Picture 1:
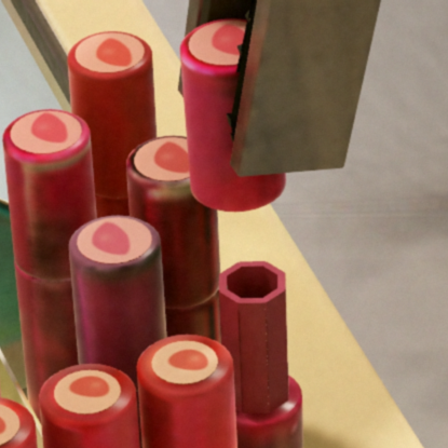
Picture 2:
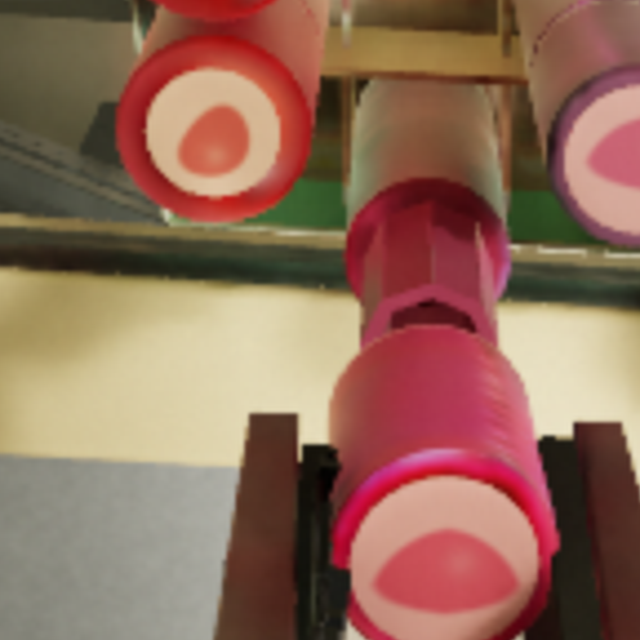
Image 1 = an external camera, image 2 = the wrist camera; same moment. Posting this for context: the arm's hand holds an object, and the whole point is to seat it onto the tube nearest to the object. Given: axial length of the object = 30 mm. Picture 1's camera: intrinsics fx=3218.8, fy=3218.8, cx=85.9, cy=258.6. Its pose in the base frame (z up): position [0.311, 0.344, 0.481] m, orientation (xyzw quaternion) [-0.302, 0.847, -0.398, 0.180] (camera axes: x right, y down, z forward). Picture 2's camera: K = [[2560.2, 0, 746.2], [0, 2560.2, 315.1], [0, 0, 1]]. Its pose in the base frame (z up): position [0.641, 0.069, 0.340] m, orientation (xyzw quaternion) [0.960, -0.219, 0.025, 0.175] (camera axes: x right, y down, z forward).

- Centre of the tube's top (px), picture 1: [251, 281]
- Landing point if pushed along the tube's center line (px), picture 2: [427, 328]
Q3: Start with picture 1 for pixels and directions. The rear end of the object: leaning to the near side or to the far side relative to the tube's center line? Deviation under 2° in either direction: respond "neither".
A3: neither
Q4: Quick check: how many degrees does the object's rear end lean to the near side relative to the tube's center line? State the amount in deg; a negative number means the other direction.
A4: -1
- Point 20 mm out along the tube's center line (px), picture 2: [433, 428]
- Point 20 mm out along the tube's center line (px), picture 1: [248, 194]
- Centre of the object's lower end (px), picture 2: [429, 418]
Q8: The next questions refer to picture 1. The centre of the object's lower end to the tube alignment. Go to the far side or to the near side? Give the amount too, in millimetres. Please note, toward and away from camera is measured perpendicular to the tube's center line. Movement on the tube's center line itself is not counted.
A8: Far side, 1.1 mm
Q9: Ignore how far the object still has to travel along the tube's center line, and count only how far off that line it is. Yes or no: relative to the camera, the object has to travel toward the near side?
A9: No
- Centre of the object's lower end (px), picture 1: [238, 185]
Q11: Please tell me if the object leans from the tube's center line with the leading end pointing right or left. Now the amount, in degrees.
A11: Right, 1°
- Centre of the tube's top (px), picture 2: [431, 349]
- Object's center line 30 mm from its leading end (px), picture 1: [228, 43]
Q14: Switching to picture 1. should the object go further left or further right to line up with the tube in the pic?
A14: further right
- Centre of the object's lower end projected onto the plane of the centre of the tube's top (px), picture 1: [242, 285]
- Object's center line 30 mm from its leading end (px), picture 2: [444, 563]
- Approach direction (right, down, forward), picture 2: [-0.12, -0.33, 0.94]
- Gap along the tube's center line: 22.9 mm
